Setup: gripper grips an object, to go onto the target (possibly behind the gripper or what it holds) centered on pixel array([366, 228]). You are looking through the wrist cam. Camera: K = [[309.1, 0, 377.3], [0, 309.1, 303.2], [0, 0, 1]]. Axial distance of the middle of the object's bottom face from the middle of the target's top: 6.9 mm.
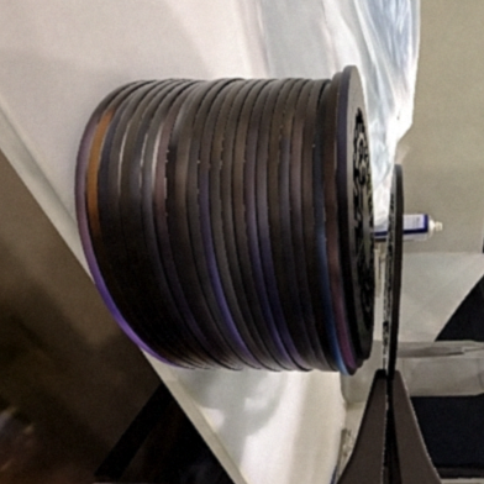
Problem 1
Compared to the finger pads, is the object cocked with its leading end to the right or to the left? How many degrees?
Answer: Unclear from this view: somewhere between 96 deg left and 43 deg left. I'd look again from closer, or from another side.
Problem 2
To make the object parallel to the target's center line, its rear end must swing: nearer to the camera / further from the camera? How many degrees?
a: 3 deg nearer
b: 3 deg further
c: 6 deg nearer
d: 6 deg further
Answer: a
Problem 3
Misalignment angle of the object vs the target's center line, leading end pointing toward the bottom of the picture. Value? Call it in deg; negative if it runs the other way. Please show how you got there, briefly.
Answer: Leading end at [387, 285]
10 mm back along its center line: [409, 286]
If it were straight, that would be at [409, 285]
The difference has a component of 1.7 px toward the bottom of the picture
At about 2.23 px/mm, that's 1.7 / 2.23 = 0.8 mm
Its rear end leans asin(0.8 / 10) = 5° that way, so its leading end points toward the top of the picture
Answer: -5
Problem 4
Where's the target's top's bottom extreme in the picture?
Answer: [370, 354]
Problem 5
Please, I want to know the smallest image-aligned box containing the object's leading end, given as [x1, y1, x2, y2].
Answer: [381, 163, 395, 402]
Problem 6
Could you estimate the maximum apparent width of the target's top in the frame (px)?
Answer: 295
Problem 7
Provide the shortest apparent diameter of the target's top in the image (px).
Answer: 25
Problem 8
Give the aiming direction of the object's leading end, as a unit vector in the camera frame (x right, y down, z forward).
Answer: [-1.00, -0.05, -0.01]
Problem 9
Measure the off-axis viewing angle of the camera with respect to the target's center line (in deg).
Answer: 85
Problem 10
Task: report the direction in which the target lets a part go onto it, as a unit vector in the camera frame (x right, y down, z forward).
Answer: [-1.00, 0.02, 0.05]
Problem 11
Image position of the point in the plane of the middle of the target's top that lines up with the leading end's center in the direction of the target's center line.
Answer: [371, 286]
